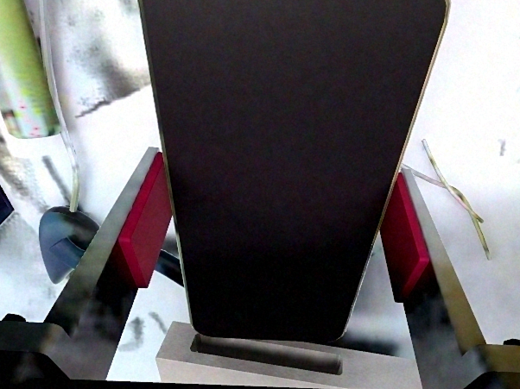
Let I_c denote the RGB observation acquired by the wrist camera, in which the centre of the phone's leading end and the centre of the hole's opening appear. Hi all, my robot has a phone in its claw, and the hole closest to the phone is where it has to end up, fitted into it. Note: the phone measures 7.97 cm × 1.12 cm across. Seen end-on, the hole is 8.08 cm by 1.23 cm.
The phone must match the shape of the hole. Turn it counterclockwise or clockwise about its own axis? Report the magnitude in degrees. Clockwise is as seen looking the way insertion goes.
Clockwise, 7 degrees

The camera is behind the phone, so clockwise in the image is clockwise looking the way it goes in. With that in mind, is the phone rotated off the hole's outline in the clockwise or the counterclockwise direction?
It's rotated off in the counterclockwise direction.

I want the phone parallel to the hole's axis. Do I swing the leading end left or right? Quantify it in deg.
Left, 1 degree

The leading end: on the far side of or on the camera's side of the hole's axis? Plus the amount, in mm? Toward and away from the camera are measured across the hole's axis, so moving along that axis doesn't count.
Far side, 9.0 mm

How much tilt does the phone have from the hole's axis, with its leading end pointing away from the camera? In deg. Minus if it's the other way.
1

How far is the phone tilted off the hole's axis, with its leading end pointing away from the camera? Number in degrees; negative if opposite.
1

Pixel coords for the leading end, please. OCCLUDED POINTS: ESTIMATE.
[268, 332]

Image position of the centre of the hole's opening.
[267, 353]

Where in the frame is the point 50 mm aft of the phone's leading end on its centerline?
[274, 268]

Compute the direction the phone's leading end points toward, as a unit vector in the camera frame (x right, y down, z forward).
[-0.10, 0.74, 0.66]

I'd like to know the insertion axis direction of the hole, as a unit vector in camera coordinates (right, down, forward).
[-0.11, 0.75, 0.65]

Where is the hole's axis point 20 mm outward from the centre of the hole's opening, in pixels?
[269, 330]

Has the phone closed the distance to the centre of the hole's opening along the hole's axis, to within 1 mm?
No

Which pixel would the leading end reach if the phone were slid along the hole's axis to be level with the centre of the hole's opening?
[268, 338]
